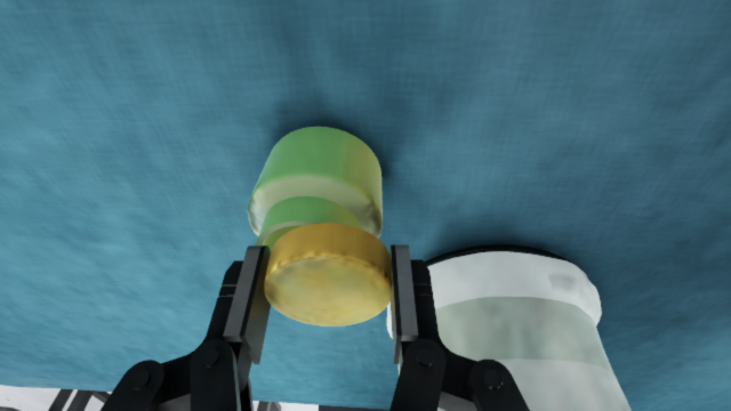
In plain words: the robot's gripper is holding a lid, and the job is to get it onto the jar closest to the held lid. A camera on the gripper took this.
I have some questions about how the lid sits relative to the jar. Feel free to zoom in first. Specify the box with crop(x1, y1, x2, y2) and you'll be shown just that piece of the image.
crop(210, 120, 500, 410)
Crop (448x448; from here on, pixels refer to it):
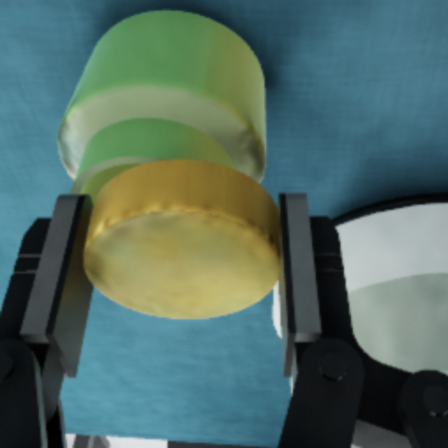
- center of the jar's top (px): [151, 211]
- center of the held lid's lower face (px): [186, 221]
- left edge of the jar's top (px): [69, 198]
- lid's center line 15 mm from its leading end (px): [182, 272]
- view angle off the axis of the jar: 54°
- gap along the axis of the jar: 3 mm
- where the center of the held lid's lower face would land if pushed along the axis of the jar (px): [188, 211]
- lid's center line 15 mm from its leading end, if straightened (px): [179, 272]

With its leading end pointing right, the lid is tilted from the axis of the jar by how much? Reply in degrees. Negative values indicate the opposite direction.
-3

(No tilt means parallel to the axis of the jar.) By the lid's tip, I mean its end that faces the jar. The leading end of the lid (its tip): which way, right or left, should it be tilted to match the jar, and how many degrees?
Right, 3°

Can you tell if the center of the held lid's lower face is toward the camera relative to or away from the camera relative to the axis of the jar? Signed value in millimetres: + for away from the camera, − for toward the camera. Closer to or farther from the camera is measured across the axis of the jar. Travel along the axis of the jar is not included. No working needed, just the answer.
-2

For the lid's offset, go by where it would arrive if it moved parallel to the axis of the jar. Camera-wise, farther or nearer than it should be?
Nearer

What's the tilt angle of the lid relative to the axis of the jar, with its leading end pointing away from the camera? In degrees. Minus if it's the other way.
1
